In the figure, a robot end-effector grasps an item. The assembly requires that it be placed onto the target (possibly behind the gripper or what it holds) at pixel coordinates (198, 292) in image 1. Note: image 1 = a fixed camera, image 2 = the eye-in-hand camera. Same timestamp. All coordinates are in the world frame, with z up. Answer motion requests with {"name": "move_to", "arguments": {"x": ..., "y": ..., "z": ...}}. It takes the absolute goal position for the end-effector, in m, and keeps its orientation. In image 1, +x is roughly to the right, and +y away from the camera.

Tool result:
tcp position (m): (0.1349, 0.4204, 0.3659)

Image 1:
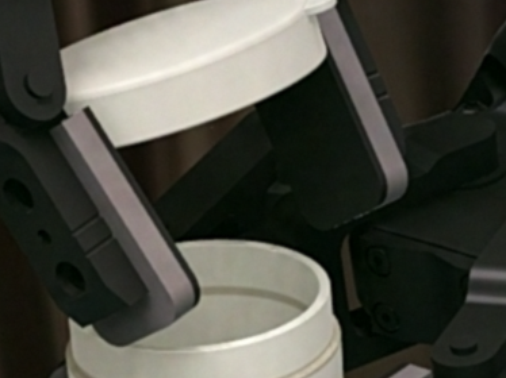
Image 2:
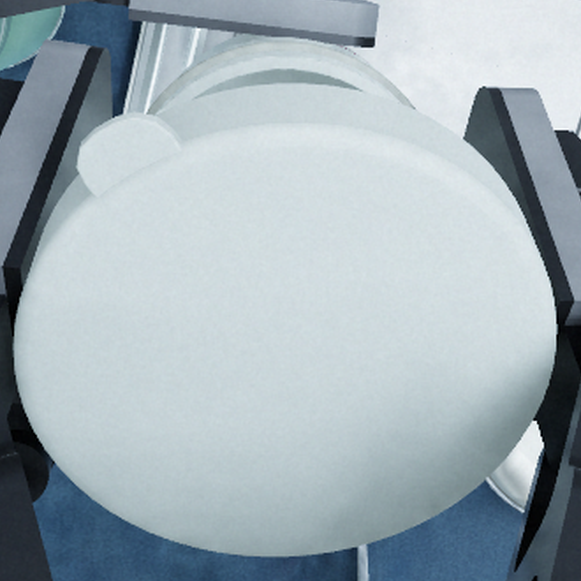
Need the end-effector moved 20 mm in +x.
{"name": "move_to", "arguments": {"x": 0.1549, "y": 0.4204, "z": 0.3659}}
